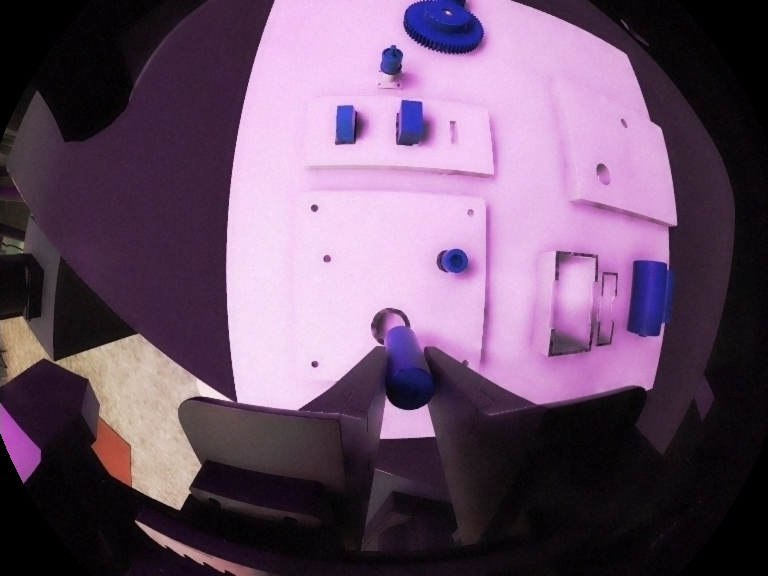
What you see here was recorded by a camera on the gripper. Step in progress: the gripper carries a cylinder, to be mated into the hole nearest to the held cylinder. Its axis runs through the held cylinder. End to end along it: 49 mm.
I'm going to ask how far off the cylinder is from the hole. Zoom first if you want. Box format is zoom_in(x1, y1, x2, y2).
zoom_in(320, 280, 440, 400)
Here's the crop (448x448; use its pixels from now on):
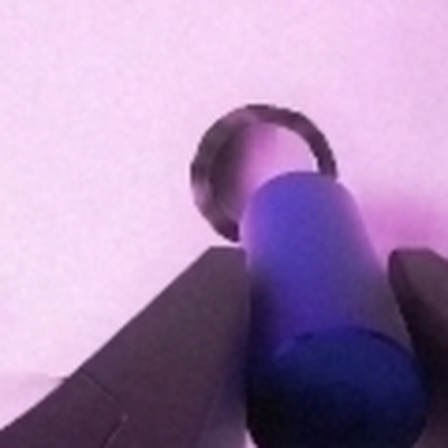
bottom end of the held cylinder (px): (301, 228)
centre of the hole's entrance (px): (264, 178)
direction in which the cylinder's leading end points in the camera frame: [-0.01, -0.13, 0.99]
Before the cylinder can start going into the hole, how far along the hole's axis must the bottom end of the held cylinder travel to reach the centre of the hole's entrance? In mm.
Hard to tell when looking along the axis: roughly 18 to 35 mm. A look from the side would help.
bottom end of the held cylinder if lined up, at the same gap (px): (280, 222)
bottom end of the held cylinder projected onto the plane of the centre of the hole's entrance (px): (282, 183)
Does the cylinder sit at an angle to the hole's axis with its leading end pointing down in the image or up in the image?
up
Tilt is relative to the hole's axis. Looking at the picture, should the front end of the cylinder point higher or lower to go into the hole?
lower
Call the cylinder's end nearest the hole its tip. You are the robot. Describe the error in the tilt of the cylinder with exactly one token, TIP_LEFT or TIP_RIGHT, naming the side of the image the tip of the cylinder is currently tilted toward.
TIP_RIGHT
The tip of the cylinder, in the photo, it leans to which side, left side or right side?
right
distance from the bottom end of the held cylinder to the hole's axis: 3 mm
